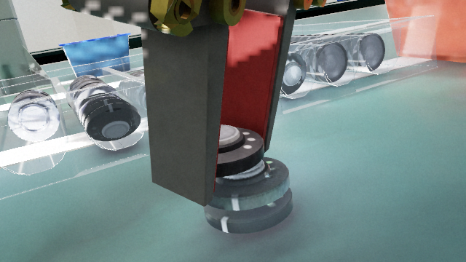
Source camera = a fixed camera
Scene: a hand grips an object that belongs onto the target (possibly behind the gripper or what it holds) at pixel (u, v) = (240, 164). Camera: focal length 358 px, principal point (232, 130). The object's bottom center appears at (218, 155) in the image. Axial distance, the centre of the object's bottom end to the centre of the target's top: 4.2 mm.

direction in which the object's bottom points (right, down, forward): [0.07, 0.93, 0.37]
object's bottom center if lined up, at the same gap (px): (239, 154)
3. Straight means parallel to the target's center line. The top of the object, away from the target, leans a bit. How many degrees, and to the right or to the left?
4° to the right
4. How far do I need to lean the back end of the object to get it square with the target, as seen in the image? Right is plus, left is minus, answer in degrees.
-4°
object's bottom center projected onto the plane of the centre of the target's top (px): (219, 165)
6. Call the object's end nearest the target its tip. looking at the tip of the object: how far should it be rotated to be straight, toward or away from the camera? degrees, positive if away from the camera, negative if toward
-4°
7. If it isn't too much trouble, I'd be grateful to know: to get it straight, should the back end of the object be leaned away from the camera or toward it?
Away
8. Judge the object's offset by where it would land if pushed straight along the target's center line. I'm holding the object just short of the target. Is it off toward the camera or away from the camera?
It's off away from the camera.
